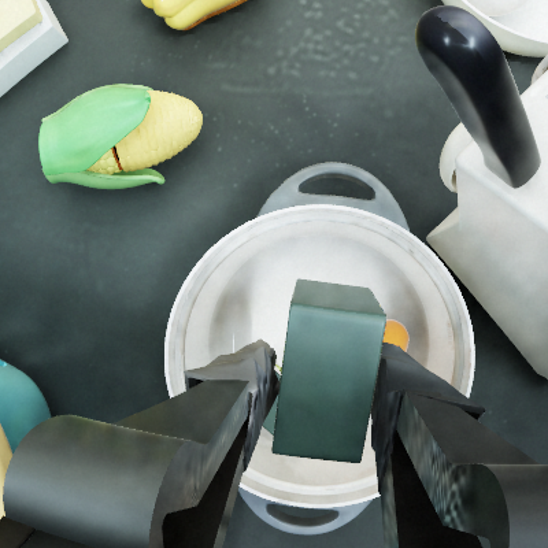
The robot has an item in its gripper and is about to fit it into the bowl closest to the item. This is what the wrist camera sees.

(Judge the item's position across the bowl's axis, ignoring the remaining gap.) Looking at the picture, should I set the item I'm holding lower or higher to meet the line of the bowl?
lower
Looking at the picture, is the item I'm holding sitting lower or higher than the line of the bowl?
higher
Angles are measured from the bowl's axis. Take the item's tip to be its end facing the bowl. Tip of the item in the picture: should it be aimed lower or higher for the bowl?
lower
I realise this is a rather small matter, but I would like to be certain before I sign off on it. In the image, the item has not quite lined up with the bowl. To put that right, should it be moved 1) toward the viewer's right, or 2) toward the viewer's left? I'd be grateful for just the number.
2
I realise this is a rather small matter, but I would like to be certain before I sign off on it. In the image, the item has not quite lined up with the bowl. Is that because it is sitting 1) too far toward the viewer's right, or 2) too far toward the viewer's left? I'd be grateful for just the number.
1
